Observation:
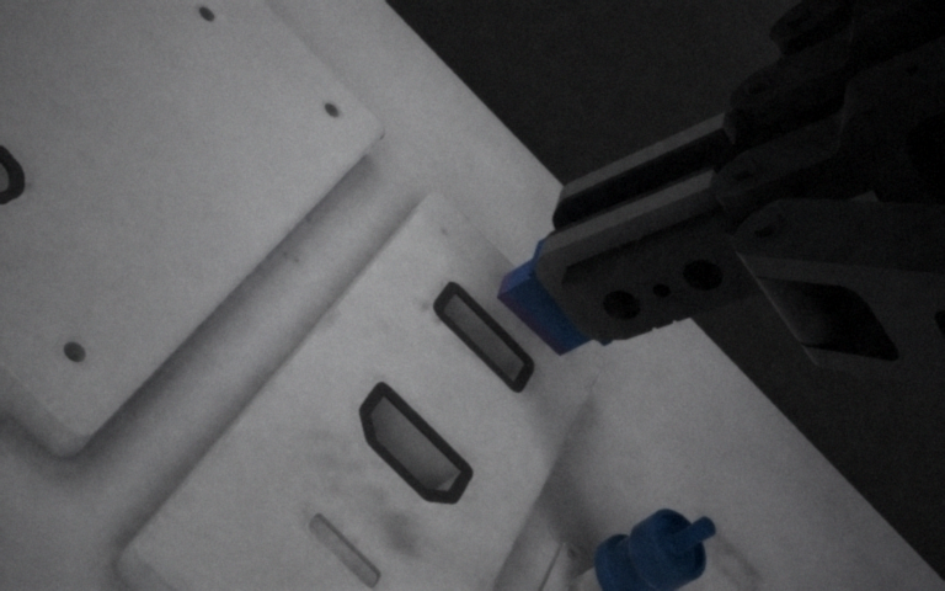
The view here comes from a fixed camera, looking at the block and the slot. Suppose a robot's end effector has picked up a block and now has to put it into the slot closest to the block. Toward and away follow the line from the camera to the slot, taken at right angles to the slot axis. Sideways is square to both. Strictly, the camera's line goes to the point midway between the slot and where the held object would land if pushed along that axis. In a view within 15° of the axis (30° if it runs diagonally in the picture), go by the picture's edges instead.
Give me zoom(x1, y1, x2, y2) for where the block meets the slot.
zoom(410, 190, 620, 400)
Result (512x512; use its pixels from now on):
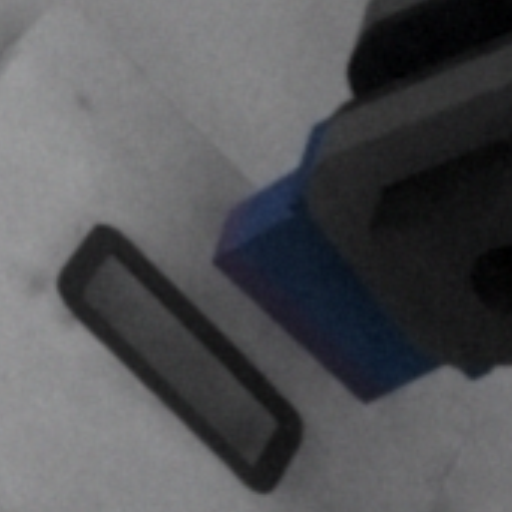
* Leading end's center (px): [297, 308]
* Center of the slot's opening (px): [183, 357]
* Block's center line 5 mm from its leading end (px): [342, 282]
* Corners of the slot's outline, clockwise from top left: [113, 246], [284, 418], [254, 470], [79, 294]
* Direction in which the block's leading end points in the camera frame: [-0.68, 0.40, 0.61]
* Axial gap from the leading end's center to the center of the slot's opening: 7.8 mm
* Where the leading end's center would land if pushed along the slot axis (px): [233, 356]
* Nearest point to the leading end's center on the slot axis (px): [246, 308]

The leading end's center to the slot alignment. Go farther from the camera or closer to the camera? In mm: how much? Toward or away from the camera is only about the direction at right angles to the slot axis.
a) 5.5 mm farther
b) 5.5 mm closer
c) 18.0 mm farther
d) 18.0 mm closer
b

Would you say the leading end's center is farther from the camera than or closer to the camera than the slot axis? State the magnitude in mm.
5.5 mm farther

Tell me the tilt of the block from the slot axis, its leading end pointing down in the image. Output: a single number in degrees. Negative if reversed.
-7

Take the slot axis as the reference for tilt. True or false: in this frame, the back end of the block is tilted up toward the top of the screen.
False

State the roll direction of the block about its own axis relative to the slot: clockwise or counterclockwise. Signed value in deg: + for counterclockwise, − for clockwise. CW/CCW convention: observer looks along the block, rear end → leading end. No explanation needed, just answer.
12

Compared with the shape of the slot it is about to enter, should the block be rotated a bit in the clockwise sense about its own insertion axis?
Yes
